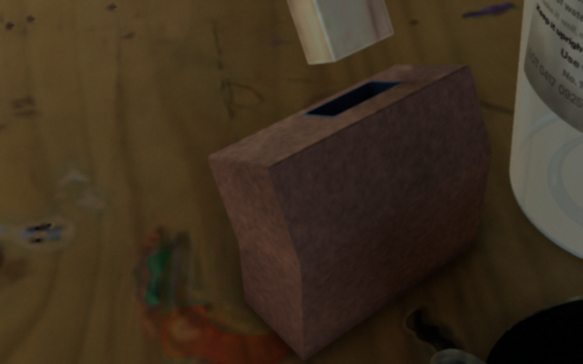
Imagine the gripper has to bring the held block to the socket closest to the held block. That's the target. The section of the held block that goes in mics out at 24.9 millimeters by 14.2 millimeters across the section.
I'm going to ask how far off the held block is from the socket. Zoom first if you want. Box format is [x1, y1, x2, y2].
[250, 0, 460, 210]
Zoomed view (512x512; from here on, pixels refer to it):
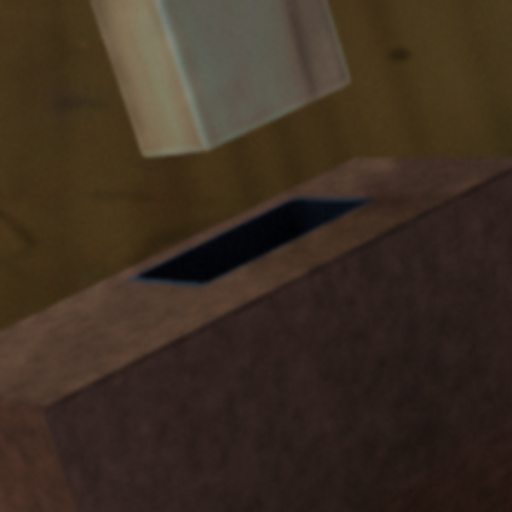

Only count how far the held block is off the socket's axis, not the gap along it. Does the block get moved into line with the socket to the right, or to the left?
left

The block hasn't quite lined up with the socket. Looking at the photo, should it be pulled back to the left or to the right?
It should be pulled back to the left.

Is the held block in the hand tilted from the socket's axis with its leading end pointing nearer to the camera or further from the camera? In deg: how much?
2 deg nearer

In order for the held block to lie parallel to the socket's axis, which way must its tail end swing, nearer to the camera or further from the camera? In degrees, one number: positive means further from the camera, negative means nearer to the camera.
-2

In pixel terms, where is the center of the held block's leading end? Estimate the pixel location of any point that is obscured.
[248, 121]

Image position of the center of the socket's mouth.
[250, 239]

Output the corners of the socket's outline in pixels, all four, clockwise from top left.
[134, 277], [291, 200], [367, 201], [205, 283]

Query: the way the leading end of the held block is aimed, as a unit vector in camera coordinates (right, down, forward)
[0.32, 0.91, 0.27]

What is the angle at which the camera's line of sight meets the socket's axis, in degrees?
76

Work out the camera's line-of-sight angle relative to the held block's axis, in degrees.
81

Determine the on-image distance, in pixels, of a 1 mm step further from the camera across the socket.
1.9

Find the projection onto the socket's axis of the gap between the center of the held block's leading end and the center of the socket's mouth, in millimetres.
13.9

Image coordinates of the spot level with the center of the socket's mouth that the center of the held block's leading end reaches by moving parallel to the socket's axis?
[279, 224]

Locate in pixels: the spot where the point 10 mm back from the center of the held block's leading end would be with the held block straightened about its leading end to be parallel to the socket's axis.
[225, 45]

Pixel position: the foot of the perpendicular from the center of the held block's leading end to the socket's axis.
[219, 135]
